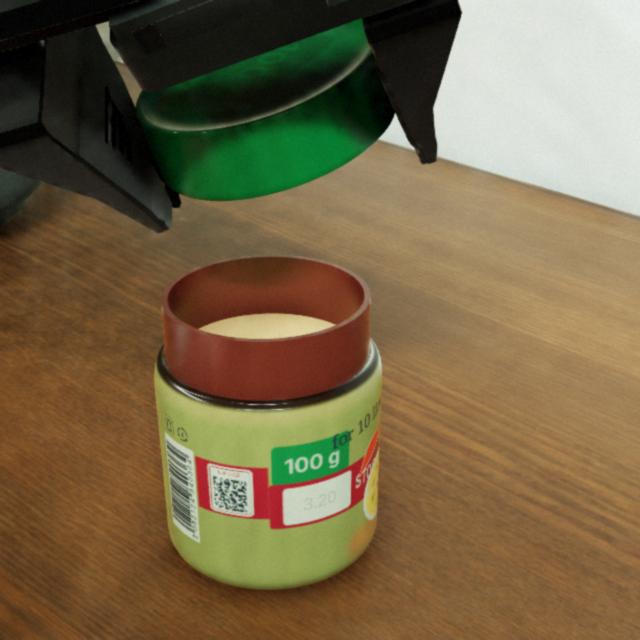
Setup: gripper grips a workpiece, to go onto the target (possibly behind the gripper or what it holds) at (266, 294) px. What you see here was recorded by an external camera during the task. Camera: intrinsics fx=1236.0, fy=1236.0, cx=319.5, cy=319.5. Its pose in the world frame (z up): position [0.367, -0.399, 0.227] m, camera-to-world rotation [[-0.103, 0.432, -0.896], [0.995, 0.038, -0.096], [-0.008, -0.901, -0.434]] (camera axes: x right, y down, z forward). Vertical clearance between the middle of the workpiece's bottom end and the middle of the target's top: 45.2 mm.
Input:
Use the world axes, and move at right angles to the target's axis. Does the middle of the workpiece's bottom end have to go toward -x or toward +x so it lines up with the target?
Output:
+x
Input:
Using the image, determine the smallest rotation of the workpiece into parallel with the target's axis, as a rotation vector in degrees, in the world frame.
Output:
[-15, -11, 0]
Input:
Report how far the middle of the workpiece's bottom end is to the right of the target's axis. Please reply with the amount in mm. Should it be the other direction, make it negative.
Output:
4
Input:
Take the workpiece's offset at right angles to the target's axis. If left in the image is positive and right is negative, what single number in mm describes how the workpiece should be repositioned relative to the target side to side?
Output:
+4 mm
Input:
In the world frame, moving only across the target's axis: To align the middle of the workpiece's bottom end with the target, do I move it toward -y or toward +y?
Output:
-y
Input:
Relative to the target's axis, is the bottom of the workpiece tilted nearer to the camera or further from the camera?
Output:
further
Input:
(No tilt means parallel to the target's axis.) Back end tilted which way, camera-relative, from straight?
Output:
Toward the camera.
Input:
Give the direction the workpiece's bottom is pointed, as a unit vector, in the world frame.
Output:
[-0.18, 0.26, -0.95]
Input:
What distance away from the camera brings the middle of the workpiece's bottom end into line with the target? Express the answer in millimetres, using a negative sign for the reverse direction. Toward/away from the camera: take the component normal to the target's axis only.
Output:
-6
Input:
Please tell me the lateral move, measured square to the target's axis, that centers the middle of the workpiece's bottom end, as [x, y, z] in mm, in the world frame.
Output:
[6.1, -3.5, 0.0]
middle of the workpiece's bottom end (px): (278, 134)
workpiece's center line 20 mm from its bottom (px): (255, 67)
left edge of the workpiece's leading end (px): (162, 167)
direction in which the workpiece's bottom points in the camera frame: [0.28, 0.79, 0.55]
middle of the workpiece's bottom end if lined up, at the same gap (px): (261, 140)
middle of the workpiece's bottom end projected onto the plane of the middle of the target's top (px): (281, 286)
